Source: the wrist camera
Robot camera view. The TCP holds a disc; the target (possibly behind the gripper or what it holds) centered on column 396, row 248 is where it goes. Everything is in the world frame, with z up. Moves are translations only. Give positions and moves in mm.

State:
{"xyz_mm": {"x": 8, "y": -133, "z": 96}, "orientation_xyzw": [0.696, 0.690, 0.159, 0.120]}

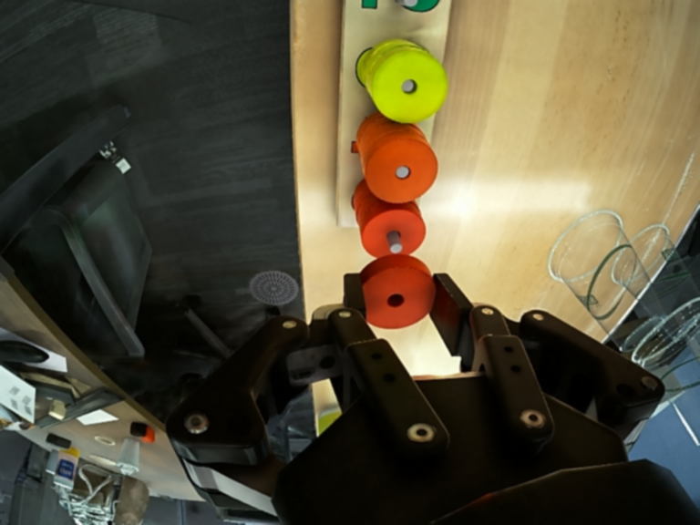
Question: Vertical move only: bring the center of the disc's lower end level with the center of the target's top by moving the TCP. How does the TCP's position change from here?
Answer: {"x": 0, "y": 0, "z": -30}
